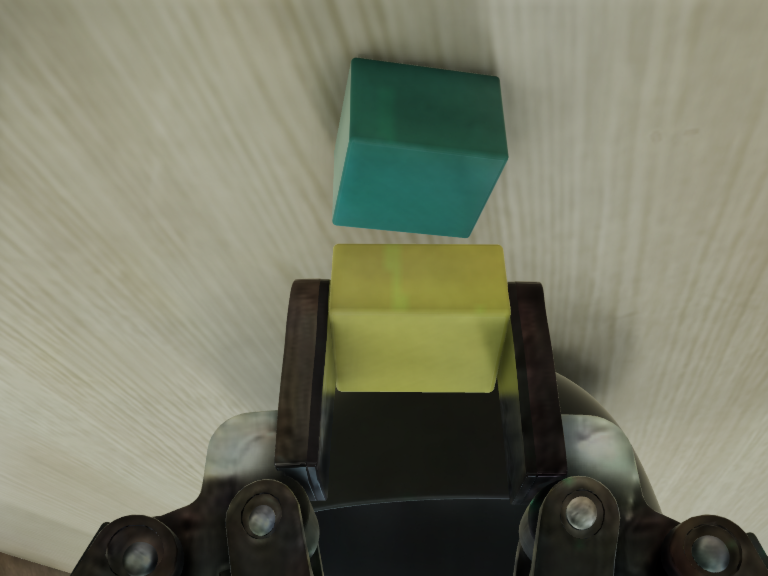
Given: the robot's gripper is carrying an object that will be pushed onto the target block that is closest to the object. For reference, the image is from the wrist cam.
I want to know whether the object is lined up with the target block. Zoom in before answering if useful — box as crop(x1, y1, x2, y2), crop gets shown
crop(200, 0, 650, 450)
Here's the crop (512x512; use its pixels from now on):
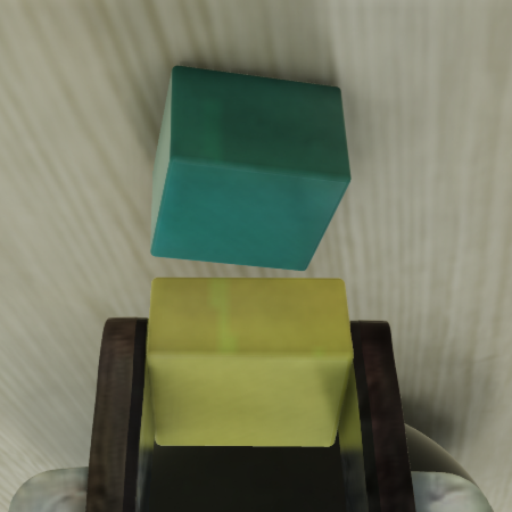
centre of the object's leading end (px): [245, 326]
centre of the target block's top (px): [244, 221]
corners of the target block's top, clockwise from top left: [169, 158], [354, 179], [306, 274], [148, 258]
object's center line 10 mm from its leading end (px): [246, 372]
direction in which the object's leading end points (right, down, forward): [0.01, -0.79, 0.62]
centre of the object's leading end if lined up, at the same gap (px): [248, 337]
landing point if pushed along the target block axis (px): [241, 209]

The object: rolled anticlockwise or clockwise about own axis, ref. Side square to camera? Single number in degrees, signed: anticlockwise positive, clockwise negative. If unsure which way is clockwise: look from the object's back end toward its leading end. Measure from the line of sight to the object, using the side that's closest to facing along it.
-3

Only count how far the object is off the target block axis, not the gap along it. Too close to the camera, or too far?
Too close.

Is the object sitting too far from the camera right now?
No

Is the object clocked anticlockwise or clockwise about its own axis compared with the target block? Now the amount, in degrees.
10° anticlockwise

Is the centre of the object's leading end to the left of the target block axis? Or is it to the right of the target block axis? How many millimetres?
0.5 mm left

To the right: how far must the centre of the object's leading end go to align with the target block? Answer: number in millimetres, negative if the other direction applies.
0.5

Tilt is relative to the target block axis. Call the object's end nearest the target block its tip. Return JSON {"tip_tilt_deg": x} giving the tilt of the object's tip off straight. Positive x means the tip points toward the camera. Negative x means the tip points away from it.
{"tip_tilt_deg": -8}

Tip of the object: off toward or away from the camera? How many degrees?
Away, 8°
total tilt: 8°
